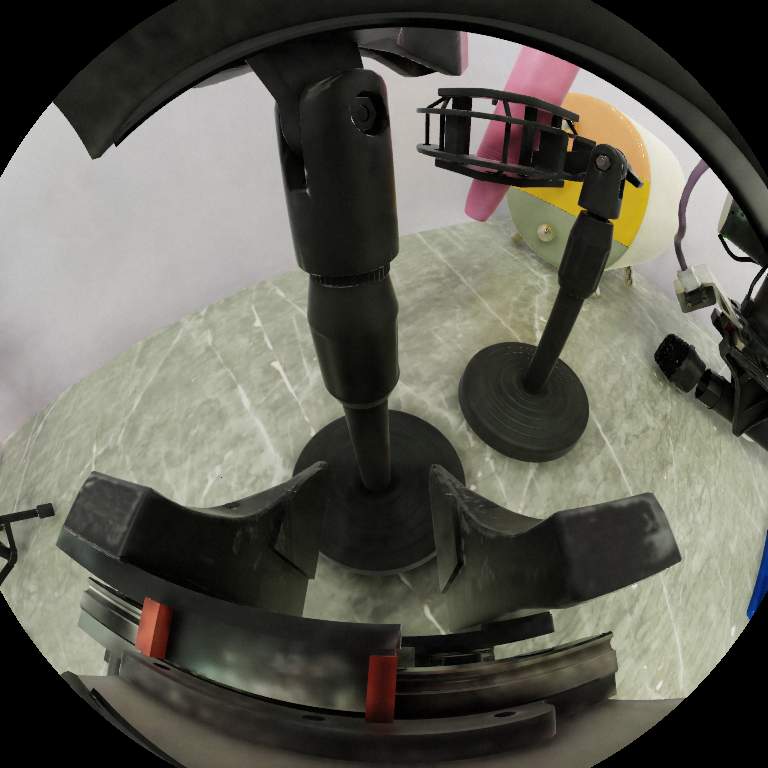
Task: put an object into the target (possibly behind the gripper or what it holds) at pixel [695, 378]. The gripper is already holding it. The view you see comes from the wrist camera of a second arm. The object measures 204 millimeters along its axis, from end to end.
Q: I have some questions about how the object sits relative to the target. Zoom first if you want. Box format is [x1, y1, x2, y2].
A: [650, 330, 750, 430]
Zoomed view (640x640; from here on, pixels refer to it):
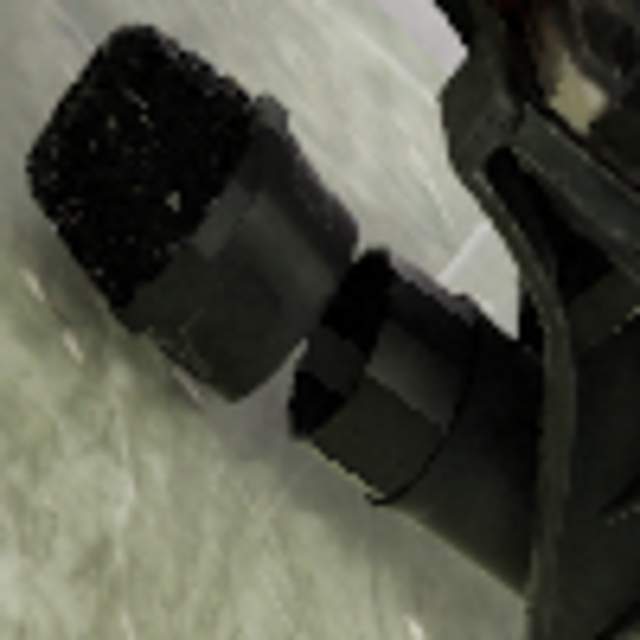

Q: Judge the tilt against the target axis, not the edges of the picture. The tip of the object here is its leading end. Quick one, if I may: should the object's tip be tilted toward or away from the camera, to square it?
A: Away

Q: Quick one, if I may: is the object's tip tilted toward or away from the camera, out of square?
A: Toward

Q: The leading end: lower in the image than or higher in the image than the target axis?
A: Higher

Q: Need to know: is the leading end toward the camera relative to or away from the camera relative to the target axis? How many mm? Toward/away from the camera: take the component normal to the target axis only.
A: Can't tell exactly from this view: somewhere between 12.0 mm toward and 10.0 mm away. I'd look again from closer, or from another side.
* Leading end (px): (338, 342)
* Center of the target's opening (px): (291, 311)
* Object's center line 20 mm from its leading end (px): (416, 397)
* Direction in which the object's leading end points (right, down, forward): [-0.72, -0.45, 0.53]
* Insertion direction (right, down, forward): [-0.56, -0.65, 0.51]
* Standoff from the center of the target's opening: 9.9 mm
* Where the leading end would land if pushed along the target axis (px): (302, 304)
